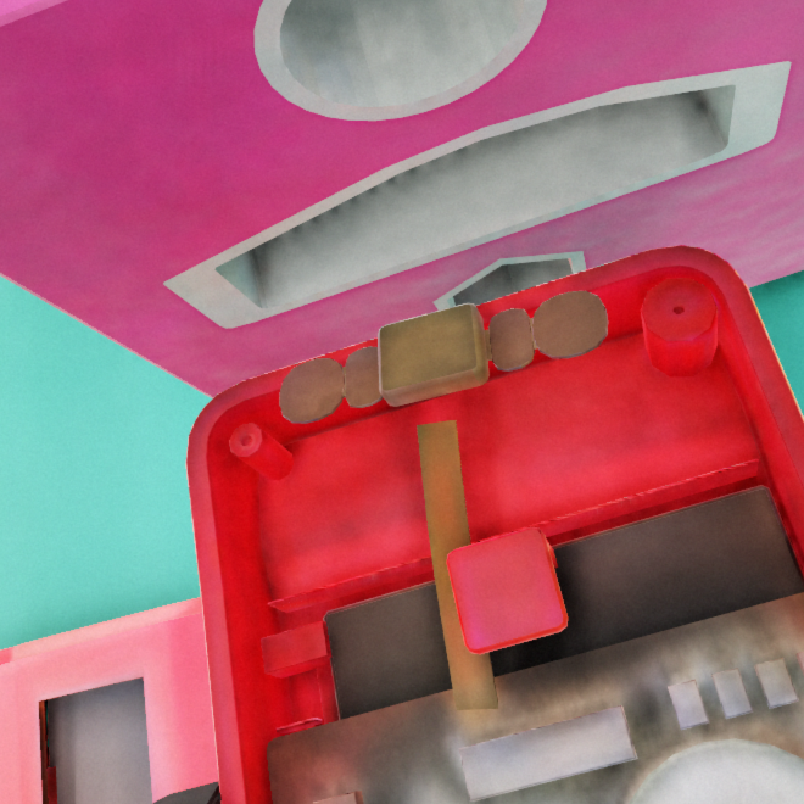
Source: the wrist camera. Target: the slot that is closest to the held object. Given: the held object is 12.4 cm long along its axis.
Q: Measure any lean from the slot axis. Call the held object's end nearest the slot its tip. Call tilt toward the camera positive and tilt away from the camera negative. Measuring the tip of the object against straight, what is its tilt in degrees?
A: -7°

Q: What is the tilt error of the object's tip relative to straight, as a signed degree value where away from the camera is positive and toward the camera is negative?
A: +7°

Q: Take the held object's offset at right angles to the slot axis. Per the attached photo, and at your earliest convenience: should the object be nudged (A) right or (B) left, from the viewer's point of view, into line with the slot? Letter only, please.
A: A
